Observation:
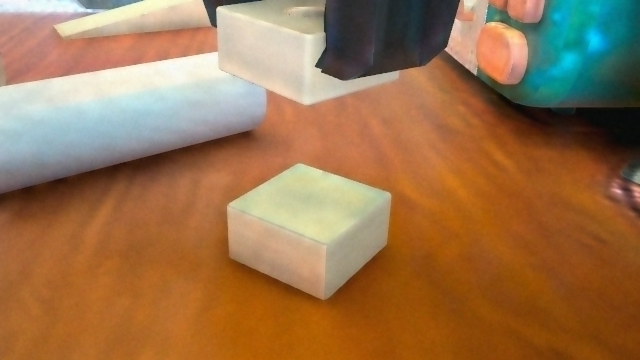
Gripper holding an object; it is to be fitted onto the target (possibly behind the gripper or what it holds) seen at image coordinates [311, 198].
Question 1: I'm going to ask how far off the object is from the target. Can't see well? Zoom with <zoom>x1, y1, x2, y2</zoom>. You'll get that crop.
<zoom>90, 0, 440, 350</zoom>
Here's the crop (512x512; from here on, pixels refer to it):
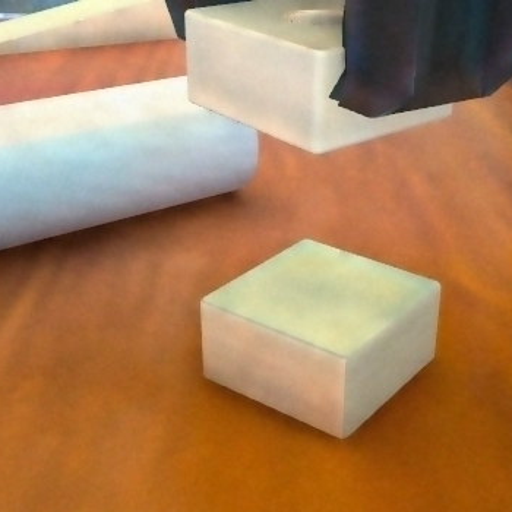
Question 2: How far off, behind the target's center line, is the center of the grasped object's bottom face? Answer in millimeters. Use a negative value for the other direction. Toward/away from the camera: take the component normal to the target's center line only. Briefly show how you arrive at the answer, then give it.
Bottom at (319, 109), target at (323, 289)
Gap along the axis ≈ 28.7 mm
Pushed straight on, it lands at (315, 269)
Its miss has a component of 20.1 px away from the viewer
Scale that way ≈ 2.77 px/mm
Offset = 20.1 / 2.77 = 7.3 mm
Final answer: 7.3
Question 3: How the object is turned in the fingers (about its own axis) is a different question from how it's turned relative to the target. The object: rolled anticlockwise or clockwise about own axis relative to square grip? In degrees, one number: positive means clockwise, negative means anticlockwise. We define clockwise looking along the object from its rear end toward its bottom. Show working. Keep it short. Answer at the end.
Across its bottom, its midline runs from (245, 127) to (383, 93)
Square in the fingers, that would run from (243, 126) to (386, 94)
So it's rolled about 3° anticlockwise
Final answer: -3
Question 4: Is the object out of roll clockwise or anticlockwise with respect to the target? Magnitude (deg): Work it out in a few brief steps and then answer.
Across its bottom, its midline runs from (245, 127) to (383, 93)
Matched to the target, that would run from (261, 132) to (368, 89)
So it's rolled about 12° clockwise
Final answer: Clockwise, 12°
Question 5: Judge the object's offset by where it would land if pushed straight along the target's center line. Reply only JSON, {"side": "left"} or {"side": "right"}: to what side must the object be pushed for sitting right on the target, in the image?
{"side": "right"}
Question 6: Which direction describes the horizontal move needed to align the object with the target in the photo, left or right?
Right
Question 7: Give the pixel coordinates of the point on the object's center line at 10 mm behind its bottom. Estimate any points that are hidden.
(321, 46)
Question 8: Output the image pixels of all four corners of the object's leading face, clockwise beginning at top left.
(185, 102), (321, 73), (454, 117), (316, 157)
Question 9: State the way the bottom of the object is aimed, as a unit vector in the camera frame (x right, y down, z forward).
[-0.04, 0.89, 0.46]
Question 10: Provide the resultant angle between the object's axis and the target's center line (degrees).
1°
